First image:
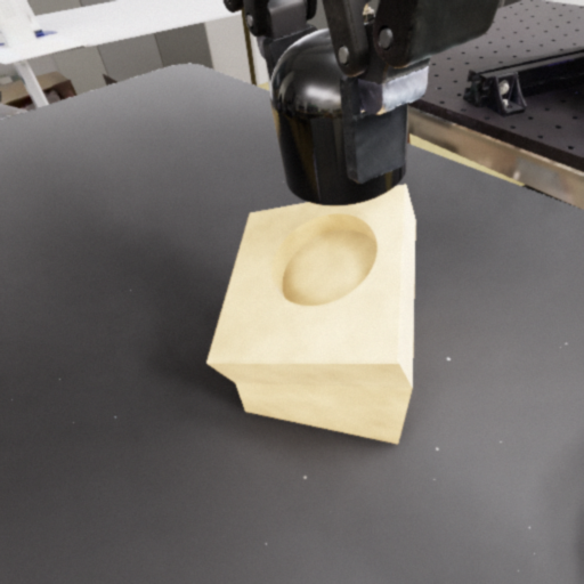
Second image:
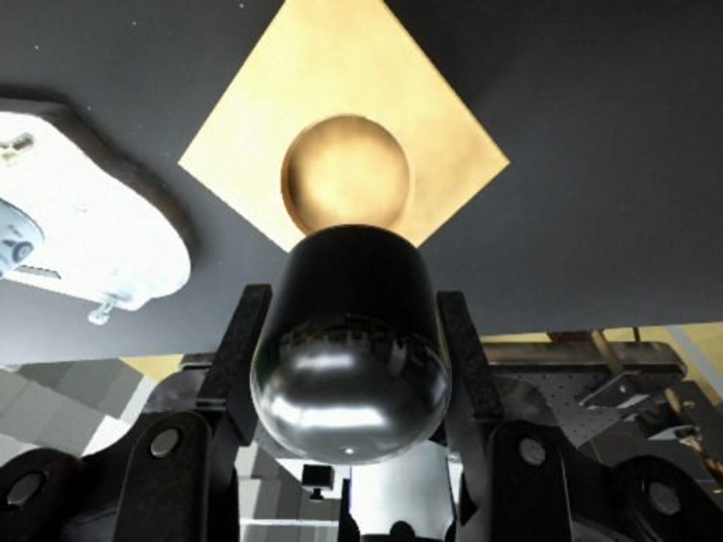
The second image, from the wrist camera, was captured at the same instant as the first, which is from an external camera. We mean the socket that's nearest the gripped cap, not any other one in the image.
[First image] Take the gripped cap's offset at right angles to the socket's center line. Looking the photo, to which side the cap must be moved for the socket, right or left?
Left
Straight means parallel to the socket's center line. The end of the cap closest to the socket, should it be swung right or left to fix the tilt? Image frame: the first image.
It should be swung right.
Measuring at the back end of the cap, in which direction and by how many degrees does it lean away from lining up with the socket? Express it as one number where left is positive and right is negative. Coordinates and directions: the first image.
-14.8°
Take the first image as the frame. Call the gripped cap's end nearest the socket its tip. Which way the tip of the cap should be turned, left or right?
It should be turned to the right.
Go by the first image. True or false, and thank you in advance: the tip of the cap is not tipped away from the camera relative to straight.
True
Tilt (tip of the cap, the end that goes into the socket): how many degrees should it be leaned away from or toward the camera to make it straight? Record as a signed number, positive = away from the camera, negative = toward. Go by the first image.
3.7°
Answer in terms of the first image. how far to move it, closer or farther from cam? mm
closer, 12.4 mm
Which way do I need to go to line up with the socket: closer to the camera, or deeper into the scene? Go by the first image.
Closer to the camera.
